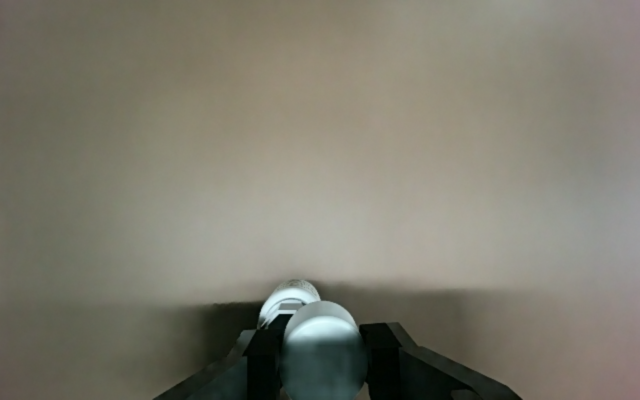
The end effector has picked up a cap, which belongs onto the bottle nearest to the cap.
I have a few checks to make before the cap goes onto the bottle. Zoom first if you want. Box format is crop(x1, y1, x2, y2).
crop(190, 190, 400, 400)
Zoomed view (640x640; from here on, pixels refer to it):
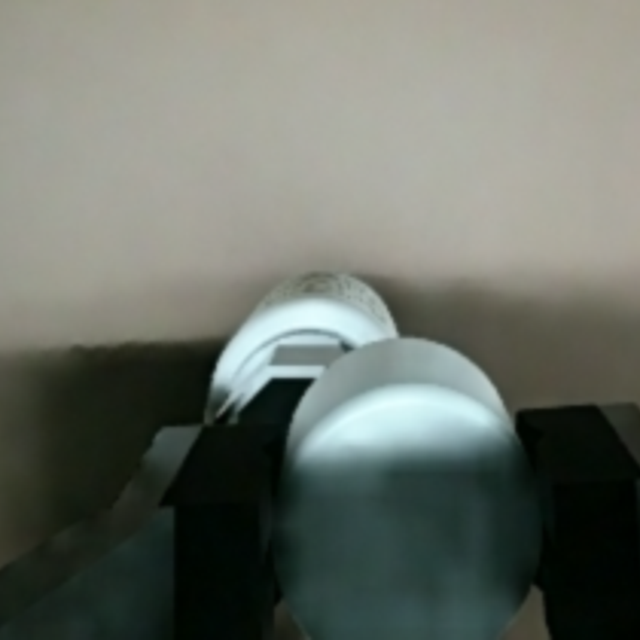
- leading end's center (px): (400, 454)
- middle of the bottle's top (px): (297, 459)
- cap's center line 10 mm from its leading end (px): (406, 508)
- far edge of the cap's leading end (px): (396, 578)
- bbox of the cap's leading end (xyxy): [285, 336, 512, 578]
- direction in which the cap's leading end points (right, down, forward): [-0.06, 0.09, 0.99]
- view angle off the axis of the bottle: 21.7 degrees
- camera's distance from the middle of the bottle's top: 9.9 cm
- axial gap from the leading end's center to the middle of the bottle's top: 0.29 cm
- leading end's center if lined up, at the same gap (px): (295, 469)
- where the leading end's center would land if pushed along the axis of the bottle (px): (398, 445)
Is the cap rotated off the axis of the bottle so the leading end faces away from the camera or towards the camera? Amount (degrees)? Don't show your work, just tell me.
8.5 degrees towards
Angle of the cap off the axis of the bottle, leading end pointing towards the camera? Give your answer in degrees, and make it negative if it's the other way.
8.5
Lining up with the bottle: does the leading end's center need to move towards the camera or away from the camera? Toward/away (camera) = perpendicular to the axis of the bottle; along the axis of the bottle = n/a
away
